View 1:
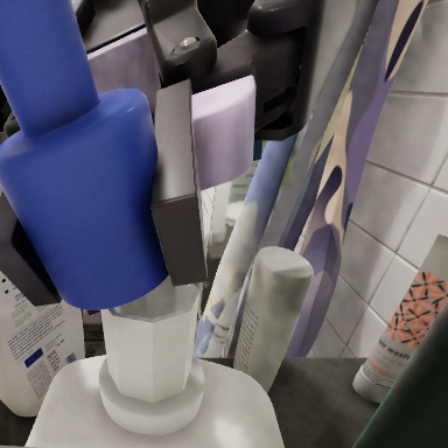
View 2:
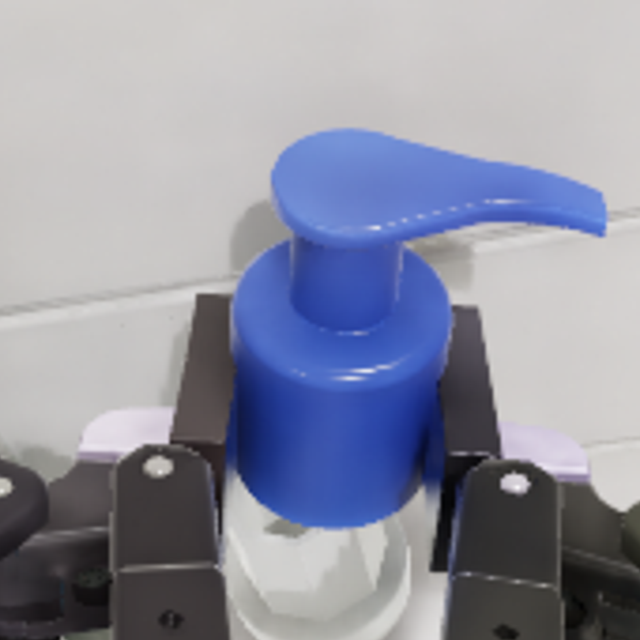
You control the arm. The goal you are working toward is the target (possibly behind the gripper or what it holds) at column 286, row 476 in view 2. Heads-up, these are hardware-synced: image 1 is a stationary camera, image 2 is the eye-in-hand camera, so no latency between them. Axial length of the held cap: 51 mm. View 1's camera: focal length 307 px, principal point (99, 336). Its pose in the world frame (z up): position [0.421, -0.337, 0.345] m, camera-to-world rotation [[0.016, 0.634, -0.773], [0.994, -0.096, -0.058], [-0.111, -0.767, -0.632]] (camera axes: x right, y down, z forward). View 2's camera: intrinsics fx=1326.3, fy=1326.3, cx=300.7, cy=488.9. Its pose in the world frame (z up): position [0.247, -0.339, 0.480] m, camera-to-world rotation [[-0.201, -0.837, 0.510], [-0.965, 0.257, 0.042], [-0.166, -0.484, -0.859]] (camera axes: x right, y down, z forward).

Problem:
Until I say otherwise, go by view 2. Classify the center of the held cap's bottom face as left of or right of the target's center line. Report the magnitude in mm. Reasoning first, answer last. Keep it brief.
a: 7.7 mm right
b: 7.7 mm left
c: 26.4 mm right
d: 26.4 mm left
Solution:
Bottom at (330, 449), target at (286, 476)
Gap along the axis ≈ 7.2 mm
Pushed straight on, it lands at (337, 472)
Its miss has a component of 49.6 px right
Scale that way ≈ 6.42 px/mm
Offset = 49.6 / 6.42 = 7.7 mm
Final answer: a
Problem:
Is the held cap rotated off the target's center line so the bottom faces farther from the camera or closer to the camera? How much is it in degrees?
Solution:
Closer, 6 deg
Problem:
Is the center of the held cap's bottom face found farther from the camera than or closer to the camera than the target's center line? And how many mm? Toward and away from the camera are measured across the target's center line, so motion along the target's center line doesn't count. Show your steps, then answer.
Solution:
View 2: bottom at (330, 449), target at (286, 476)
View 1: bottom at (114, 266), target at (148, 292)
Let g be the gap along the axis, d the offset away from view 2's camera, and s the offset to the right in view 2
s ≈ 7.7 mm
In view 2 it looks 1.6 mm out along the axis: 0.52 g + 0.85 d - 0.03 s = 1.6
In view 1 it looks 6.5 mm out along the axis: 0.85 g - 0.52 d - 0.1 s = 6.5
Solving: g = 7.2 mm, d = -2.2 mm
Final answer: Closer, 2.2 mm
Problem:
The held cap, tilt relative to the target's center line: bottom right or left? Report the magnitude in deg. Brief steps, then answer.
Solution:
Bottom at (330, 449)
50 mm back along its center line: (352, 184)
If it were straight, that would be at (268, 233)
The difference has a component of 96.0 px right
At about 8.38 px/mm, that's 96.0 / 8.38 = 11.5 mm
Its tail end leans asin(11.5 / 50) = 13° that way, so its bottom points left
Final answer: Left, 13 deg
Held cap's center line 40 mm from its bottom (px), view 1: (38, 57)
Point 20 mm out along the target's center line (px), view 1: (147, 211)
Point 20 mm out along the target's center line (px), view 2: (262, 407)
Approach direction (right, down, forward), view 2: [0.17, 0.48, 0.86]
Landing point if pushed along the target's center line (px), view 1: (117, 292)
